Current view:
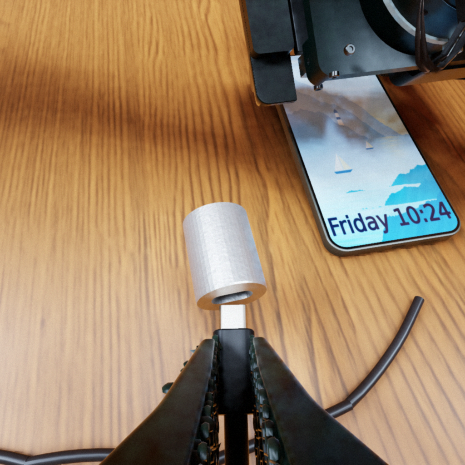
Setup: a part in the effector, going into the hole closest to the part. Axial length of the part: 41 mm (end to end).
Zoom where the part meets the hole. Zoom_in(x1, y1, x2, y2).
zoom_in(150, 225, 390, 465)
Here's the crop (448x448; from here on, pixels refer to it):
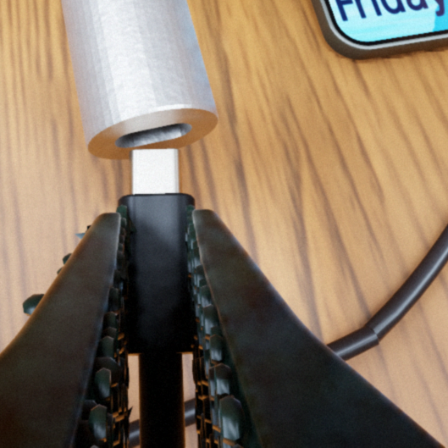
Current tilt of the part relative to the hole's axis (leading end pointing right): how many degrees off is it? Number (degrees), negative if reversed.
11
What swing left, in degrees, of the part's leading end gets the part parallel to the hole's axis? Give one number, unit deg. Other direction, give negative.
11
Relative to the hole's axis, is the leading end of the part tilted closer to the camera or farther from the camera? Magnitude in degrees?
Farther, 1°
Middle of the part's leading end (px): (154,151)
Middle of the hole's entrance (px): (153,135)
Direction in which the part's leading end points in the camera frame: [-0.03, -0.87, 0.49]
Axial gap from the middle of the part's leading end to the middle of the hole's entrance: 2.6 mm
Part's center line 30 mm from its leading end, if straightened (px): (200,356)
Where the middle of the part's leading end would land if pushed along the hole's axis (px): (151,136)
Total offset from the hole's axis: 0.3 mm
